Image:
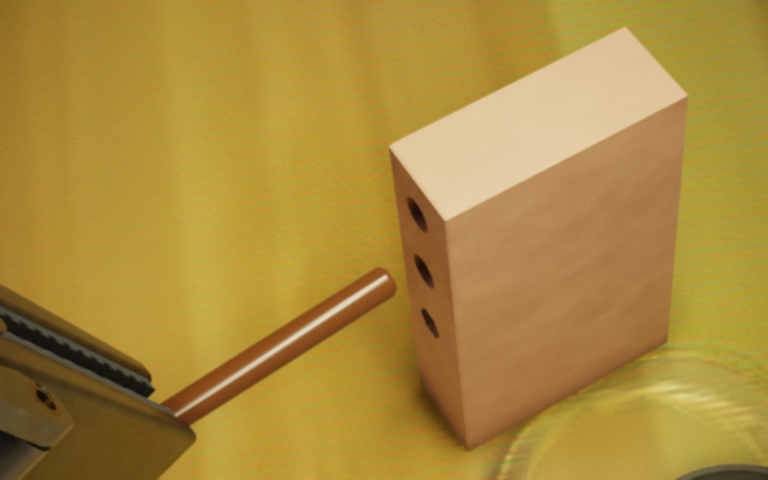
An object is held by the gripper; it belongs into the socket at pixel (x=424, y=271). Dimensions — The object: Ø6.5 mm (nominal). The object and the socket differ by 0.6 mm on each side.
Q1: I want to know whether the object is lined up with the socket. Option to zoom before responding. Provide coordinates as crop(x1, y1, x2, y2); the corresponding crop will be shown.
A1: crop(260, 160, 490, 390)
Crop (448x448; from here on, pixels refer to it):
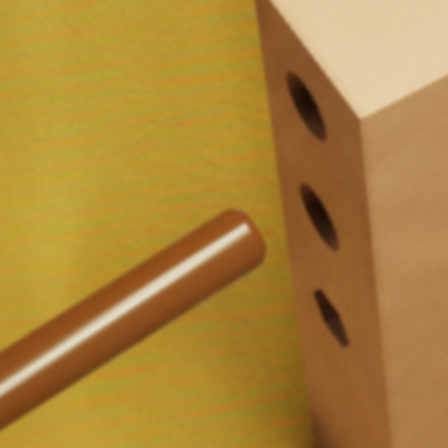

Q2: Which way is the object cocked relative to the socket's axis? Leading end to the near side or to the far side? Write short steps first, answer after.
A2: Leading end at (251, 232)
20 mm back along its center line: (83, 338)
If it were straight, that would be at (72, 325)
The difference has a component of 2.2 px to the near side
At about 1.67 px/mm, that's 2.2 / 1.67 = 1.3 mm
Its tail end leans asin(1.3 / 20) = 4° that way, so its leading end points to the far side
Final answer: far side

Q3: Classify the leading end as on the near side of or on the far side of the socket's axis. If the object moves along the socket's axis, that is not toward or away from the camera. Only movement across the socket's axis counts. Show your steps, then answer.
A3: Leading end at (251, 232), socket at (319, 217)
Gap along the axis ≈ 8.4 mm
Pushed straight in, it lands at (324, 193)
Its miss has a component of 15.5 px to the near side
Scale that way ≈ 2.4 px/mm
Offset = 15.5 / 2.4 = 6.5 mm
Final answer: near side

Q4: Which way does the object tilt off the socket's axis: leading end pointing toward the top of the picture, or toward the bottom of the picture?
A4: up
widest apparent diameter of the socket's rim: 76 px
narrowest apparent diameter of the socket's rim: 18 px
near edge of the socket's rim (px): (327, 212)
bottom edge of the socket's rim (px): (337, 251)
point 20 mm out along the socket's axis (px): (145, 307)
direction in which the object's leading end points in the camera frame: [0.81, -0.51, 0.29]
